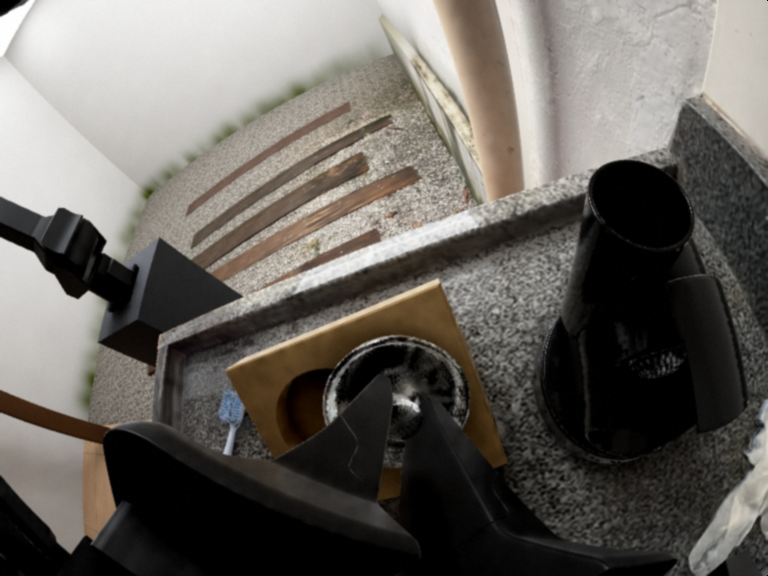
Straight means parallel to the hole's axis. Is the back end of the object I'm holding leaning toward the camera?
Yes.

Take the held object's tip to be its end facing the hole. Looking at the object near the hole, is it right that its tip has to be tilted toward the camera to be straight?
Yes

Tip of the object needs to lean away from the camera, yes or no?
No

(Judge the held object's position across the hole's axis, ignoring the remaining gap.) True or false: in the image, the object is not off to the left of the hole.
True

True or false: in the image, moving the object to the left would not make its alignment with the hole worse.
True

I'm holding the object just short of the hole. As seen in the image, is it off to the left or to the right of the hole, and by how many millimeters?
To the right, 16 mm

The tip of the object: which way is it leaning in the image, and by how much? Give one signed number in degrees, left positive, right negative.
9°

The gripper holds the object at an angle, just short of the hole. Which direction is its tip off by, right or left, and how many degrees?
Left, 9 degrees

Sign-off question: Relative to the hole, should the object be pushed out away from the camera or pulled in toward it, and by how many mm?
Out away from the camera, 23 mm

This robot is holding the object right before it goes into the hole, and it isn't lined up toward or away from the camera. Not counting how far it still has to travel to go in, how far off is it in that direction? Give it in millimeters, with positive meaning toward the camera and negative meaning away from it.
+23 mm
